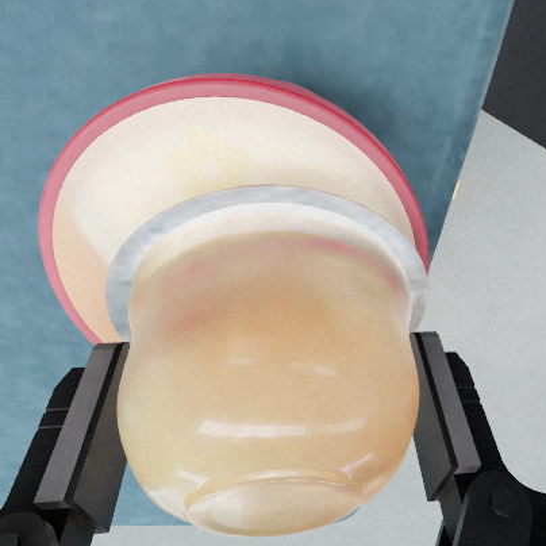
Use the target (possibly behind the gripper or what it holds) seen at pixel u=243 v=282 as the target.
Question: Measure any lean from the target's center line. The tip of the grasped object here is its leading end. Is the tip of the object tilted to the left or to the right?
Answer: The tip is tilted to the left.

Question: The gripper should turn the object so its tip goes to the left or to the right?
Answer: So the tip goes to the right.

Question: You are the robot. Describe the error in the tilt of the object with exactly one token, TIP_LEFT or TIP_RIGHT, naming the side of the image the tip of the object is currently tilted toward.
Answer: TIP_LEFT

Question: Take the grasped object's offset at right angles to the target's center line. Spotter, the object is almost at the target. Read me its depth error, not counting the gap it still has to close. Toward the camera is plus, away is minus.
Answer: -4 mm

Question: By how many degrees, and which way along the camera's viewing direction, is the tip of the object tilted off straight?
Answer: 9.9° toward the camera

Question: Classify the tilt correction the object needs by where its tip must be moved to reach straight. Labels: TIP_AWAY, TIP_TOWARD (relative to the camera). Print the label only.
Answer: TIP_AWAY

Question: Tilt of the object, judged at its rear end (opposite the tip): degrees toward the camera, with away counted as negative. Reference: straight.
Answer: -9.9°

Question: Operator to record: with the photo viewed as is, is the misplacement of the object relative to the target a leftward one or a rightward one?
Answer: Rightward

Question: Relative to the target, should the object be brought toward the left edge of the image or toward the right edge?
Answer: It should be brought toward the left edge.
